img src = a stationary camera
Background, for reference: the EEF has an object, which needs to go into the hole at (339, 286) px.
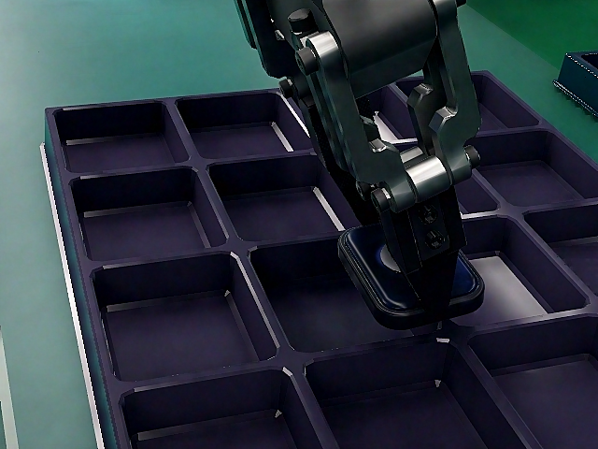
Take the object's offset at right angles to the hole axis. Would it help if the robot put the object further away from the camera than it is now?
Yes
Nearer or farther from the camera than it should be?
nearer
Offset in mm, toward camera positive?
14.8 mm
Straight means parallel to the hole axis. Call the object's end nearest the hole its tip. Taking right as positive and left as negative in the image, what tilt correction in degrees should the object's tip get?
-4°
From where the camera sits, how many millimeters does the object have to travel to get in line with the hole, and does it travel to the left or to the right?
24.4 mm, to the left
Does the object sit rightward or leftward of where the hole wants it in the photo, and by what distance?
Rightward, 24.4 mm
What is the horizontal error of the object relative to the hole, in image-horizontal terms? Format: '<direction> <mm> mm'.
right 24.4 mm
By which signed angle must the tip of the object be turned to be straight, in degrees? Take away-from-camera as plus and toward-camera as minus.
-5°
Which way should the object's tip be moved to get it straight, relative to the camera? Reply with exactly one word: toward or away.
toward
